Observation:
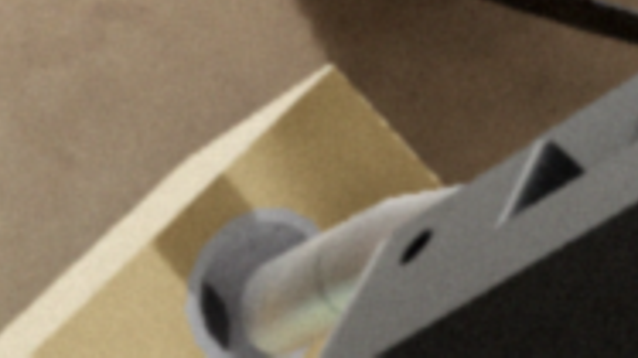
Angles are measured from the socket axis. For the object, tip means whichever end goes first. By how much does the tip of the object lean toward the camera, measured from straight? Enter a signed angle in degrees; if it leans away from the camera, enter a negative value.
7°

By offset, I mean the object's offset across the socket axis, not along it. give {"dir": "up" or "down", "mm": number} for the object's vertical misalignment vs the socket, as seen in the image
{"dir": "down", "mm": 3.5}

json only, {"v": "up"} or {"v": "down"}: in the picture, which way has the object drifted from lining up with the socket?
{"v": "down"}

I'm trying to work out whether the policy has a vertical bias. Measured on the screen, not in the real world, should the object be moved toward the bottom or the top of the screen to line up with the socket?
Top
